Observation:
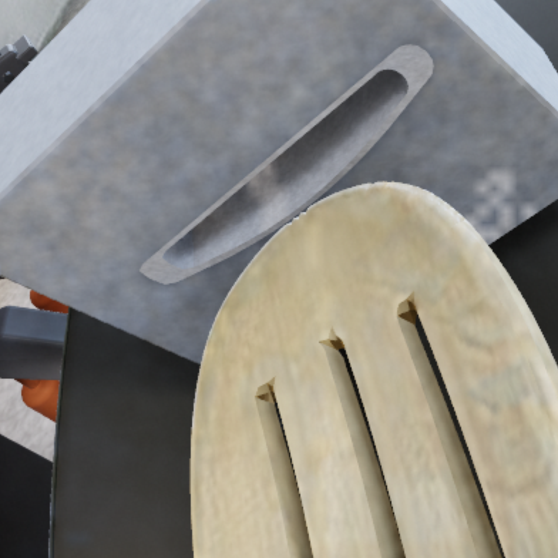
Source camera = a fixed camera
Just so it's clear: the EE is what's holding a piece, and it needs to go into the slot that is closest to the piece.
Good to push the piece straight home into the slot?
No. Tilt the piece's rear end 3° left and 3° to the near side, pivoting on its leading end. Shift the piece 5 mm to the far side. Then slide it straight in.
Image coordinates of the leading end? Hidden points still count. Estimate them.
x=300, y=218
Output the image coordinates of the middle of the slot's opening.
x=288, y=183
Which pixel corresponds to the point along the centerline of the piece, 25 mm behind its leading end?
x=332, y=352
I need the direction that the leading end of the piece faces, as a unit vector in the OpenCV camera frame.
[-0.19, -0.66, 0.73]
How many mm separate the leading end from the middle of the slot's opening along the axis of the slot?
13 mm
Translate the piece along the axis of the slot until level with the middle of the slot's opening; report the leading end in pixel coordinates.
x=290, y=164
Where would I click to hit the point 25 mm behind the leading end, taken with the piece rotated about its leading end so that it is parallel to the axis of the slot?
x=322, y=349
